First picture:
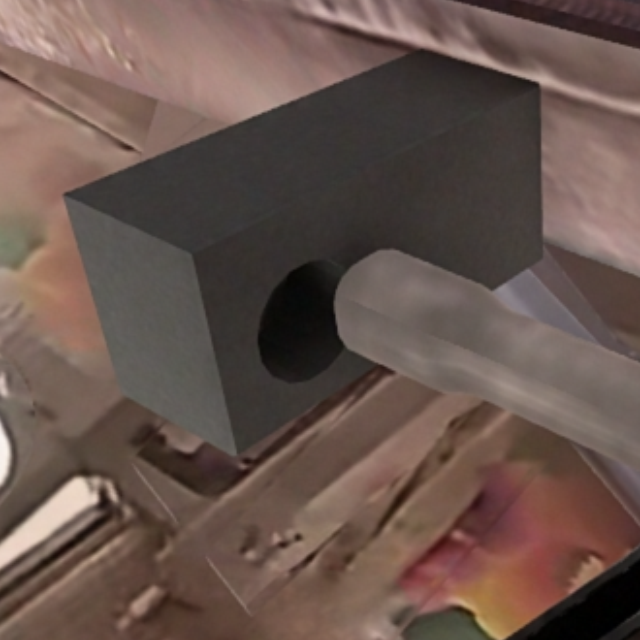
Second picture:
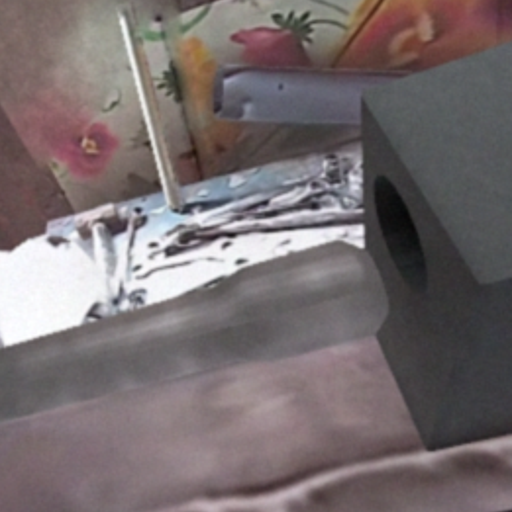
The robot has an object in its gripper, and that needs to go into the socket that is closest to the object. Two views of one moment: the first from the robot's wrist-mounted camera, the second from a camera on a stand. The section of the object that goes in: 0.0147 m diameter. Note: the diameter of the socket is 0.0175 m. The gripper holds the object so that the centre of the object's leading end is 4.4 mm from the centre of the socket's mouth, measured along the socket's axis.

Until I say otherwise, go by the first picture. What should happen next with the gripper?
Shift the object 6 mm down in the image and 2 mm towards the camera. Then guide it straight in.
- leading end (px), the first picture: [361, 295]
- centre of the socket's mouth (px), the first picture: [309, 322]
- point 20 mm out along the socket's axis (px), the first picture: [419, 373]
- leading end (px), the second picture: [375, 281]
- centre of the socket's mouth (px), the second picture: [398, 234]
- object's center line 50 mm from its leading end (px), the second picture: [65, 367]
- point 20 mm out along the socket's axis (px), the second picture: [260, 273]
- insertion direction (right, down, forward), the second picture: [0.94, -0.30, -0.17]
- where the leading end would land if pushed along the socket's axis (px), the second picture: [405, 273]
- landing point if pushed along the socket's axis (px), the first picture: [338, 284]
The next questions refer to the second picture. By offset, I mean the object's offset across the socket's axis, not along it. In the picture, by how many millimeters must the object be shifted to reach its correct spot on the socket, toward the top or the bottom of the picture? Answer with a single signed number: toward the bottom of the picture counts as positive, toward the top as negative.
-6 mm
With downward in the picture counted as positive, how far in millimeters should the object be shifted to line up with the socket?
-6 mm
